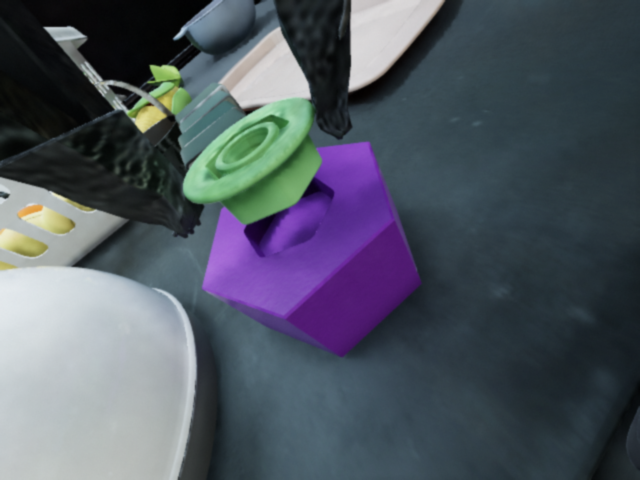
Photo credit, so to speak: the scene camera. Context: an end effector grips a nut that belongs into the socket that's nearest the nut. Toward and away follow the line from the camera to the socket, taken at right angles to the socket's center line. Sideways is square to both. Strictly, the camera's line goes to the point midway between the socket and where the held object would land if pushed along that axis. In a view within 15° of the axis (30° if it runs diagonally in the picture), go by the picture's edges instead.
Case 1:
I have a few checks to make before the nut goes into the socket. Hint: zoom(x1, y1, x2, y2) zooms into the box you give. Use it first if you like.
zoom(190, 110, 420, 340)
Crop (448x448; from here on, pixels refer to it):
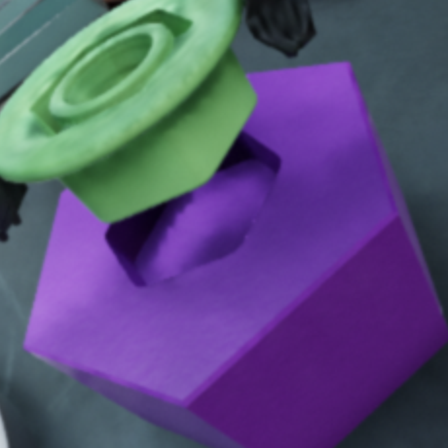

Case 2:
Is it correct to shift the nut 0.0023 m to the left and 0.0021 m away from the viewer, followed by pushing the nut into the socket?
Not yet. Tilt the nut's top 3 degrees toward the viewer, pivoting on its bottom. Then make that move, and slide it straight in.

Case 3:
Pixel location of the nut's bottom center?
(165, 146)

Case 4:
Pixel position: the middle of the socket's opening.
(188, 199)

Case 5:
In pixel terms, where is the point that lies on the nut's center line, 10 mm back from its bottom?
(119, 84)

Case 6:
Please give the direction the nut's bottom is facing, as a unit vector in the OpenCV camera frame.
[0.44, 0.60, 0.66]

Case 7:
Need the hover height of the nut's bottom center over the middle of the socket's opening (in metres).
0.0103 m

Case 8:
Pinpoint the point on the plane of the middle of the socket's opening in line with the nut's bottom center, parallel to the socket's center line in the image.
(206, 196)

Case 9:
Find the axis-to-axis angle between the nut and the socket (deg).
3 degrees
